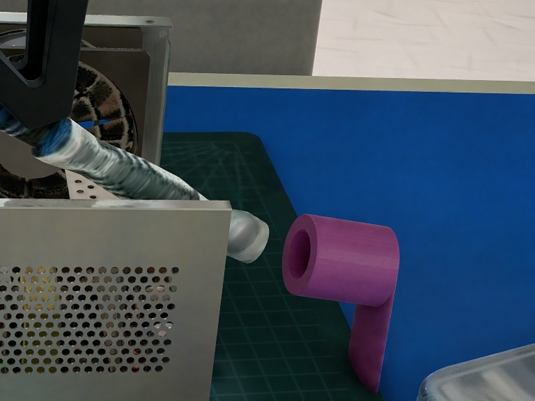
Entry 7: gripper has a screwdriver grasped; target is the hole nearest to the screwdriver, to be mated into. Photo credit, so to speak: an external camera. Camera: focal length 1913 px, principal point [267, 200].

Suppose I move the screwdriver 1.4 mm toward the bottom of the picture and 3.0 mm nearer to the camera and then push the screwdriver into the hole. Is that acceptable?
Not yet. Swing the screwdriver's rear end 16° toward the bottom of the picture and 7° further from the camera, pivoting on its leading end. Then make that move, and slide it straight in.
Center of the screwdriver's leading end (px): [256, 243]
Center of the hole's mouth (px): [299, 254]
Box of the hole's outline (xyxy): [288, 229, 310, 279]
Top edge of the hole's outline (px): [303, 229]
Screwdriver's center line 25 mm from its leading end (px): [196, 212]
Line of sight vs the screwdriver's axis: 61°
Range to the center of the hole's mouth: 63.6 cm
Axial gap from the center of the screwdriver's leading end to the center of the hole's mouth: 14.7 mm
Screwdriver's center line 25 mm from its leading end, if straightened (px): [186, 233]
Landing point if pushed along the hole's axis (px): [296, 249]
